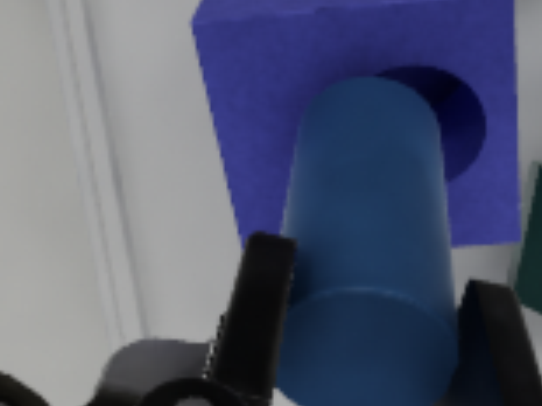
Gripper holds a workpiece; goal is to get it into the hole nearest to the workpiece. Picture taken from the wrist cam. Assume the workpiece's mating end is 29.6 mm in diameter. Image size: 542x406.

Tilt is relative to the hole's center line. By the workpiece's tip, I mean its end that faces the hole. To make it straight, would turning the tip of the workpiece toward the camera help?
No
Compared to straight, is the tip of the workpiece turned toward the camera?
Yes
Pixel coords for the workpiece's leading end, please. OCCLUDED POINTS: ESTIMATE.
[368, 136]
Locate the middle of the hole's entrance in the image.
[413, 130]
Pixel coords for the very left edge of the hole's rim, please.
[341, 132]
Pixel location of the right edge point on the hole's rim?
[486, 128]
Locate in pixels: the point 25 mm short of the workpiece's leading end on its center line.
[366, 213]
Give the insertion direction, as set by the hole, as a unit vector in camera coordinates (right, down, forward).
[0.04, -0.49, 0.87]
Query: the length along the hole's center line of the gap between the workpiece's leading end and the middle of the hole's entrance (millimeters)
4
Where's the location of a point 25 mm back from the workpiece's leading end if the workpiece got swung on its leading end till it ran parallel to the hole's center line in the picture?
[367, 206]
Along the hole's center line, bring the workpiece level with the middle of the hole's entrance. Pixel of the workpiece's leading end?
[368, 127]
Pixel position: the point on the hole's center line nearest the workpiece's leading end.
[414, 139]
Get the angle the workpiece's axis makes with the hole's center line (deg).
3
